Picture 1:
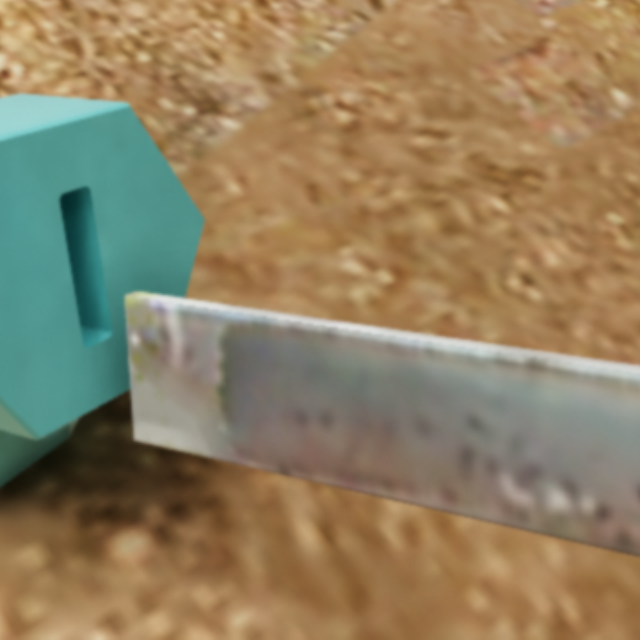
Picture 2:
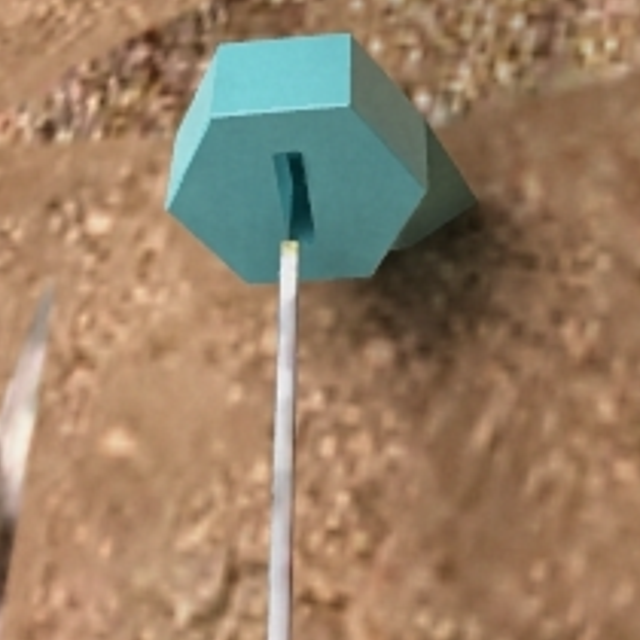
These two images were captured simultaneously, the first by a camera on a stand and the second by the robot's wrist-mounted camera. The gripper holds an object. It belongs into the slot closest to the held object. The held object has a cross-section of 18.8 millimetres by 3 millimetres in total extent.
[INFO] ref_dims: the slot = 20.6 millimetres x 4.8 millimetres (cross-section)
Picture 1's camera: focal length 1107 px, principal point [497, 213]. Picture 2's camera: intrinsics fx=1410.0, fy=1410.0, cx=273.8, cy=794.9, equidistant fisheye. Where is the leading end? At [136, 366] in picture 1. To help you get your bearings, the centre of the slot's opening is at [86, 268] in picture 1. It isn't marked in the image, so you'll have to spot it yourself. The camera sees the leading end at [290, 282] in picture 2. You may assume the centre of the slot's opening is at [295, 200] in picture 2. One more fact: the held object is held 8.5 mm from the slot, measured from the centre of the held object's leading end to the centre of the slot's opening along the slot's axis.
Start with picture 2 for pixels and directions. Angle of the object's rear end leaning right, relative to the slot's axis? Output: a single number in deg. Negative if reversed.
0.9
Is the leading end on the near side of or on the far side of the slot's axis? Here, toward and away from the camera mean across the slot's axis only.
Far side
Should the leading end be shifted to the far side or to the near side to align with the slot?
Near side
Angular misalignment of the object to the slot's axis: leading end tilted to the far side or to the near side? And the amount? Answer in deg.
1.7° to the far side
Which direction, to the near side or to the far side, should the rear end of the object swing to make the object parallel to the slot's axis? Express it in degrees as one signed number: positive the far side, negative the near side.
1.7
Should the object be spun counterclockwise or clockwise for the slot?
Counterclockwise
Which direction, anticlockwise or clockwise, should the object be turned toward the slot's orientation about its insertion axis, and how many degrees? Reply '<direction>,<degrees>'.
anticlockwise,7.4
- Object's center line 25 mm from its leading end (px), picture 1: [298, 397]
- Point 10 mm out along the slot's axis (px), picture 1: [144, 278]
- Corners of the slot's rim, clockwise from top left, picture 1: [58, 194], [89, 184], [113, 335], [84, 350]
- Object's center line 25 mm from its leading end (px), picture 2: [287, 387]
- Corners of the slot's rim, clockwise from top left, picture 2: [271, 153], [301, 151], [317, 244], [288, 246]
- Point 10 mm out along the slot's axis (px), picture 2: [293, 238]
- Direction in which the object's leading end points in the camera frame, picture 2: [0.03, -0.88, 0.47]
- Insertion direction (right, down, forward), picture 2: [0.04, -0.90, 0.44]
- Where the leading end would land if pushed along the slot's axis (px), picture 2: [292, 250]
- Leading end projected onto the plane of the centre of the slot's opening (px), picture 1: [87, 355]
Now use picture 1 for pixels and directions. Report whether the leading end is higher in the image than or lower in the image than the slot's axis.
Lower
